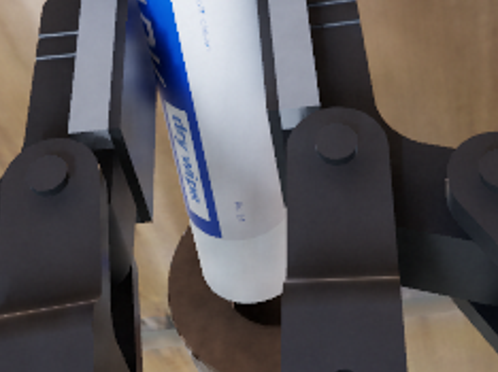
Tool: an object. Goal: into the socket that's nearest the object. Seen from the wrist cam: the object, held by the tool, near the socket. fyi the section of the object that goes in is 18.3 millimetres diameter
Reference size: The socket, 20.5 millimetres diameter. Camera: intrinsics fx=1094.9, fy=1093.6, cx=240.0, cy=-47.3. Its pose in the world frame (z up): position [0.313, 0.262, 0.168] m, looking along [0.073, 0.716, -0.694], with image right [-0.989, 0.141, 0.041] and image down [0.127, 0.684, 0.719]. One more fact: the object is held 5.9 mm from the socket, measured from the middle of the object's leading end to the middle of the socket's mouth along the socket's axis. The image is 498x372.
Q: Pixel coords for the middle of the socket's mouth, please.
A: (277, 272)
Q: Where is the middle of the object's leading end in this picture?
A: (252, 261)
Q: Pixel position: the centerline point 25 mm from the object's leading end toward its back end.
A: (233, 164)
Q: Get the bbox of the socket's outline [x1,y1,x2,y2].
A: [222, 222, 333, 326]
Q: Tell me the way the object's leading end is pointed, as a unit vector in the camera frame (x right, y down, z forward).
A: [0.13, 0.81, 0.57]
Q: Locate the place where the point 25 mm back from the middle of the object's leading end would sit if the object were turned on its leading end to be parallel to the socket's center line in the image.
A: (224, 189)
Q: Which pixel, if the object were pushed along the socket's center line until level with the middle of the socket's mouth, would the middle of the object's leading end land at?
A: (258, 277)
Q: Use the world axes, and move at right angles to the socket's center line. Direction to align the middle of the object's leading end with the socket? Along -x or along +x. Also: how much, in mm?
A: 3.7 mm -x
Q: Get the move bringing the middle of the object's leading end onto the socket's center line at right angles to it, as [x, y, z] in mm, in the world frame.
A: [-3.7, -0.2, -0.4]
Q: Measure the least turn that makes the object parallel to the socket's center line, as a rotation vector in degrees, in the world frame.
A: [-11, -1, 4]
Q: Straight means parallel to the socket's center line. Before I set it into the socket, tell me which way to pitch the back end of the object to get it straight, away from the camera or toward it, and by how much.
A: Toward the camera by 10°
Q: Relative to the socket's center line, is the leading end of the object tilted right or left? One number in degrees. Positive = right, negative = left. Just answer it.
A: -6
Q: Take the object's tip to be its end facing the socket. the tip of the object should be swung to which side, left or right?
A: right
